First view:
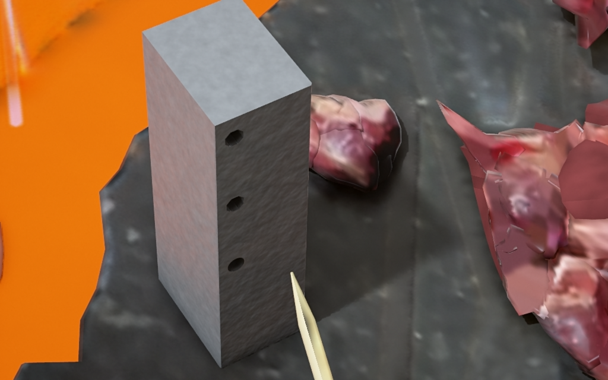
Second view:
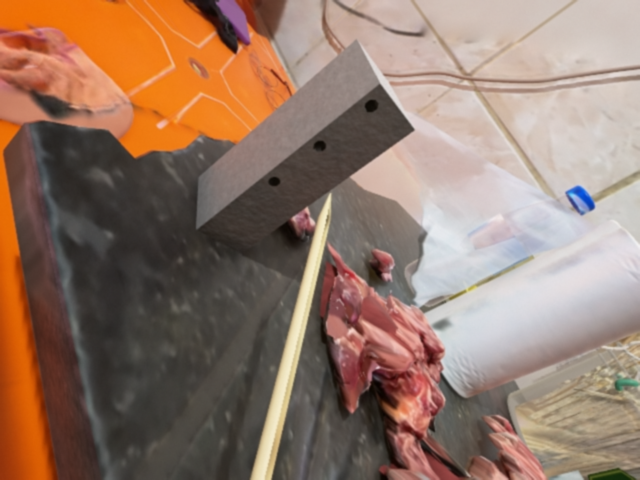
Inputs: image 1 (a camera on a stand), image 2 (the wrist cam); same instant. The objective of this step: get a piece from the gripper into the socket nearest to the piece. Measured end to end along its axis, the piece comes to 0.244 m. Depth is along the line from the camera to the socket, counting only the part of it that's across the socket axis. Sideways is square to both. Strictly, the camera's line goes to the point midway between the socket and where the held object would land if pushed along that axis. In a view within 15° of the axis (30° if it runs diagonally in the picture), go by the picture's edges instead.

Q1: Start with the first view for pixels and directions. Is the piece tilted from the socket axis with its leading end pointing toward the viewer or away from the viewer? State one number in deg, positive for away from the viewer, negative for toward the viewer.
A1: -7

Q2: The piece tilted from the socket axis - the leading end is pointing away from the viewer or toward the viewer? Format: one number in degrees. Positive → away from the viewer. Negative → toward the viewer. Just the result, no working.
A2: -7

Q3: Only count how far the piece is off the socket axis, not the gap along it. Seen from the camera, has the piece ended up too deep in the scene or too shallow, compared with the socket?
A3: Too deep

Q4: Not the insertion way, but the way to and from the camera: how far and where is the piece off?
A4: 2.6 mm too far from the camera

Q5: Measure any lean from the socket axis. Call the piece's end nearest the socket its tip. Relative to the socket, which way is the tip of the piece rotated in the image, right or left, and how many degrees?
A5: Right, 19 degrees

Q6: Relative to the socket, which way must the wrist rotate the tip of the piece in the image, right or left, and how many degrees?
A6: Left, 19 degrees

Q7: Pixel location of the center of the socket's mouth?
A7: [235, 204]

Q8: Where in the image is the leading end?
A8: [291, 272]

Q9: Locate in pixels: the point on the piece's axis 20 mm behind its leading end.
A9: [310, 335]

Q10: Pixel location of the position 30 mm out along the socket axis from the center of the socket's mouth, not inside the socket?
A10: [287, 273]

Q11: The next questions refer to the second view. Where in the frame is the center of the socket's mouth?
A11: [319, 146]

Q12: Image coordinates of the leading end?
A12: [330, 193]

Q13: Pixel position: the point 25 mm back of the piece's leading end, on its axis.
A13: [320, 236]

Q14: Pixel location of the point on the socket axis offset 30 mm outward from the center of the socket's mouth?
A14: [331, 190]

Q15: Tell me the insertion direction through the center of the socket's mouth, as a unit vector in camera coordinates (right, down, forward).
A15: [-0.16, -0.75, 0.64]

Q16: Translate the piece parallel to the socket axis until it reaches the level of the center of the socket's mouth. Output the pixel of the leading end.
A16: [319, 151]

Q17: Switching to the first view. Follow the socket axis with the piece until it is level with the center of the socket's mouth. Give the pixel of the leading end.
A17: [241, 205]
